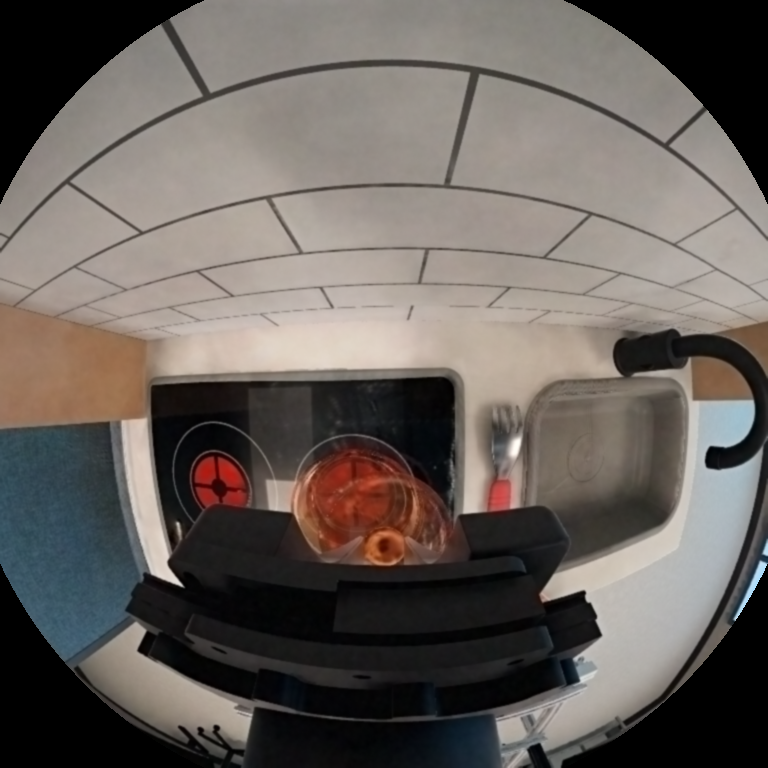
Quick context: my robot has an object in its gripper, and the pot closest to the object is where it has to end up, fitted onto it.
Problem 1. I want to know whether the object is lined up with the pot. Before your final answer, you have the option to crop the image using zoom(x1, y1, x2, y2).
zoom(180, 410, 490, 720)
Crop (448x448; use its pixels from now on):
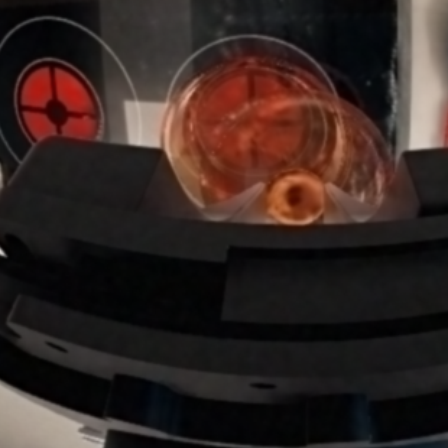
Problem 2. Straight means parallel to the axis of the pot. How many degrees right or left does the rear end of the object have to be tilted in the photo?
2.3° right.
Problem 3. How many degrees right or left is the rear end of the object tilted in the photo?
2.3° left.
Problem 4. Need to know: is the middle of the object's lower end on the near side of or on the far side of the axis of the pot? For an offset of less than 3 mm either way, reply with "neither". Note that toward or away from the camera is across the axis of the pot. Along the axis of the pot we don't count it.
Far side
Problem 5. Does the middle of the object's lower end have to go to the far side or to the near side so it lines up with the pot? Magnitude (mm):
7.5 mm to the near side
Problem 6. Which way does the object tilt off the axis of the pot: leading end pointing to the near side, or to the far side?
Far side
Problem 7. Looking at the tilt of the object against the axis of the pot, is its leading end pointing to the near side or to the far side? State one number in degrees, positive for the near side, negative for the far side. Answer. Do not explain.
-11.3
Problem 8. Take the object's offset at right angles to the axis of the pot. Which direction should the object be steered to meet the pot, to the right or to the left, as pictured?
It should be steered to the left.
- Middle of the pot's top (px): [254, 151]
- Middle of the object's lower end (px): [296, 182]
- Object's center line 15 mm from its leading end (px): [295, 192]
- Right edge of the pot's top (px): [348, 160]
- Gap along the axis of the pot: 11.9 mm
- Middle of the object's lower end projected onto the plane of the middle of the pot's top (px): [296, 170]
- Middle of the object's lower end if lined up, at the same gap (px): [252, 161]
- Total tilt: 11.5°
